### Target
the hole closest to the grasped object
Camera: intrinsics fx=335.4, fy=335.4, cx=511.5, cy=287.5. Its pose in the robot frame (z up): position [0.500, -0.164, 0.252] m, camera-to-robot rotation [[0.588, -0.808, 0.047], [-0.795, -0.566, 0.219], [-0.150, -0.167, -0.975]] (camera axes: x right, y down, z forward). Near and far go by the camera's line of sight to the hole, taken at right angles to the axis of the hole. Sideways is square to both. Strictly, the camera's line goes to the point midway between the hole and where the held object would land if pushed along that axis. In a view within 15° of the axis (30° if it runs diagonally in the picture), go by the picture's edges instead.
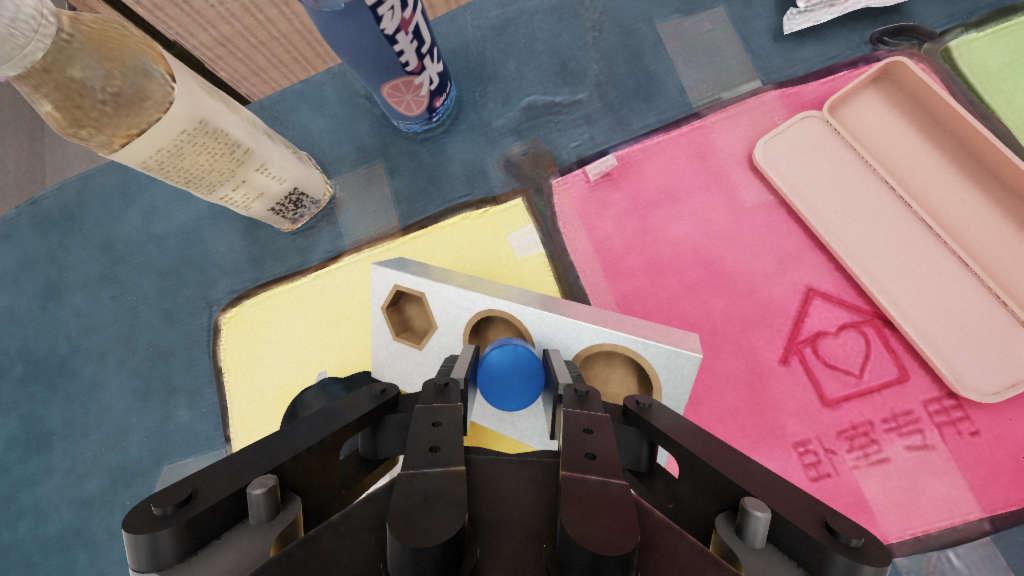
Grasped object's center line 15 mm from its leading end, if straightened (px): (495, 384)
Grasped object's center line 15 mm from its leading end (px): (510, 377)
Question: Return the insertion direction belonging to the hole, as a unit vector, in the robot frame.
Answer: [0.47, 0.00, -0.88]
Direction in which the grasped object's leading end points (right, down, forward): [-0.01, 0.01, 1.00]
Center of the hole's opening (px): (497, 348)
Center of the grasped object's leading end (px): (510, 368)
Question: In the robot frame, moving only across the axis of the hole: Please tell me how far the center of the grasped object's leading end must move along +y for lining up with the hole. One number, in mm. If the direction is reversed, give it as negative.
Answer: +12
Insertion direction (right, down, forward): [0.41, -0.23, 0.88]
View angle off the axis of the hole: 36 degrees
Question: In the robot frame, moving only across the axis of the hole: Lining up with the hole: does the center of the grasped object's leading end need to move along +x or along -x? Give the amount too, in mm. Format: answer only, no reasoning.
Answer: -x, 1 mm
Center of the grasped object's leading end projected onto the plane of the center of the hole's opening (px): (517, 360)
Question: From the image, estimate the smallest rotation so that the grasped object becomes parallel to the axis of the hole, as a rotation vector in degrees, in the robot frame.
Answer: [-12, -25, -6]
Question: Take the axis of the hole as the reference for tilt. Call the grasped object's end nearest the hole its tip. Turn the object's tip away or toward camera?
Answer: toward
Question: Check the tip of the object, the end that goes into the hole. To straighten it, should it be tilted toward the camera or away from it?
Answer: Toward the camera
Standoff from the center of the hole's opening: 9 mm
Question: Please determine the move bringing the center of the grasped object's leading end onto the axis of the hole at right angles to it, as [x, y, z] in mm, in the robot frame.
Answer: [-1.2, 11.9, -0.6]
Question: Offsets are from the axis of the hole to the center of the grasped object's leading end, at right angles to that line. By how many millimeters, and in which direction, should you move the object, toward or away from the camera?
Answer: 4 mm away from the camera
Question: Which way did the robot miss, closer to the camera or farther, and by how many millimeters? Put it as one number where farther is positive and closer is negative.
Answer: -4 mm
